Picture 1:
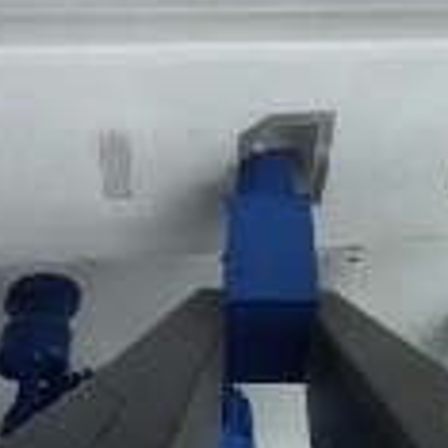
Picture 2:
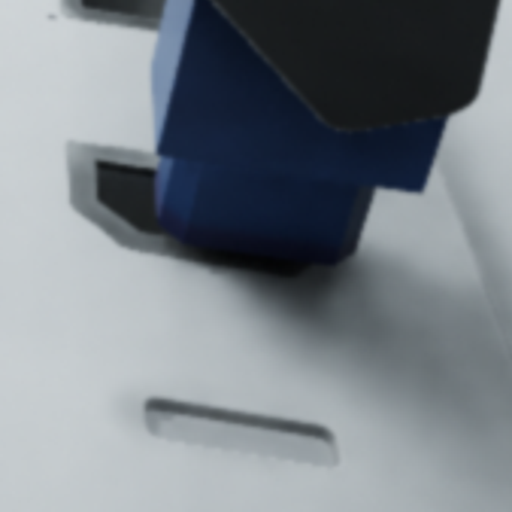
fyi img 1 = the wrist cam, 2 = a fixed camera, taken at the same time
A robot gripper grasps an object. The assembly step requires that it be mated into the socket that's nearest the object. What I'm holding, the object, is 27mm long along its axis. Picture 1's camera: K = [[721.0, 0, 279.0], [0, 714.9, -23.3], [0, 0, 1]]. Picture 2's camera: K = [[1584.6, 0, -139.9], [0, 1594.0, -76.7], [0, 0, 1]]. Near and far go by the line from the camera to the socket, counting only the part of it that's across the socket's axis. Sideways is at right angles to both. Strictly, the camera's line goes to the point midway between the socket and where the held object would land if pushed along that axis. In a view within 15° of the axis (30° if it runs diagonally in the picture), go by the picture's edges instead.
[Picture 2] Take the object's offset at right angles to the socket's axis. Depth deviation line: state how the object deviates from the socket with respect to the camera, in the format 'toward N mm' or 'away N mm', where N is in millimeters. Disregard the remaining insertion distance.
toward 2.1 mm
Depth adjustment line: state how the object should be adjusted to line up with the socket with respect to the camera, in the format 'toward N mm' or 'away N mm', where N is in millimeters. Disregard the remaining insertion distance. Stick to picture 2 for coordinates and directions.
away 2.1 mm
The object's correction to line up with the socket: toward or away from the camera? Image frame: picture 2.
Away
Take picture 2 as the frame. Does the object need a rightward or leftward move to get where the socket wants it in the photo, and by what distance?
Leftward, 4.7 mm
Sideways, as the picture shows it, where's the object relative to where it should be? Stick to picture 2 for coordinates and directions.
Too far right
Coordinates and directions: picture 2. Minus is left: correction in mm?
-4.7 mm
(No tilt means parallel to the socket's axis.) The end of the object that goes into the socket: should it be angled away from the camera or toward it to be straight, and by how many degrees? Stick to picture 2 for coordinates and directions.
Toward the camera, 4.3°
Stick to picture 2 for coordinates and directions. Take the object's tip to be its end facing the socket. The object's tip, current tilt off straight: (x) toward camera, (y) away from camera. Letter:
y
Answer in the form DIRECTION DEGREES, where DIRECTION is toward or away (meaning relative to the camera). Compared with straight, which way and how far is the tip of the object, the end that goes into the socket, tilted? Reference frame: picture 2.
away 4.3
